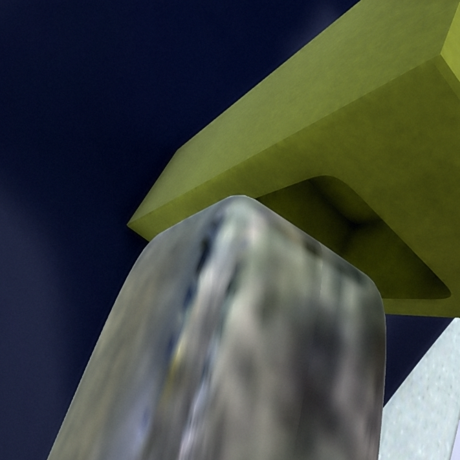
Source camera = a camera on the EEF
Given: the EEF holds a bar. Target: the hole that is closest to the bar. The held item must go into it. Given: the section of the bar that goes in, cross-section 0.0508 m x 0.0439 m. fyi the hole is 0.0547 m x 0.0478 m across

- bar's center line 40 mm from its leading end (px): (218, 418)
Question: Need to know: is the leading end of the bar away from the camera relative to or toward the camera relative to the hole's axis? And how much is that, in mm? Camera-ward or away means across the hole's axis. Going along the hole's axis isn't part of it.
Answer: toward, 17 mm
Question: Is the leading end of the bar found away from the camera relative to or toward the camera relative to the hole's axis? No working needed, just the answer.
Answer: toward
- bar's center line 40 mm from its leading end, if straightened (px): (186, 404)
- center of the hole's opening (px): (328, 251)
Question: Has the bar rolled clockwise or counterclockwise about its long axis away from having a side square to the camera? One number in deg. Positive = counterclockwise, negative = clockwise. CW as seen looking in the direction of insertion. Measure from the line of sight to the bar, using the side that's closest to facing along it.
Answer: -35.2
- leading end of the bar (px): (263, 250)
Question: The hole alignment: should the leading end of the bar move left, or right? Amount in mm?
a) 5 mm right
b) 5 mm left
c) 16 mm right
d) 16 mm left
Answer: c
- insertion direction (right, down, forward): [0.45, -0.82, 0.36]
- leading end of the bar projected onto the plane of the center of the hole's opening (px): (288, 200)
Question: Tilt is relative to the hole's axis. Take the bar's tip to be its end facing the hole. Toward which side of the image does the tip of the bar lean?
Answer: Left
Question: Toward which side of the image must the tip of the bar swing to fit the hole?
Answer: Right
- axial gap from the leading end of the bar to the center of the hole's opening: 16 mm
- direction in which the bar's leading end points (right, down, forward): [0.29, -0.87, 0.39]
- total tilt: 10.4°
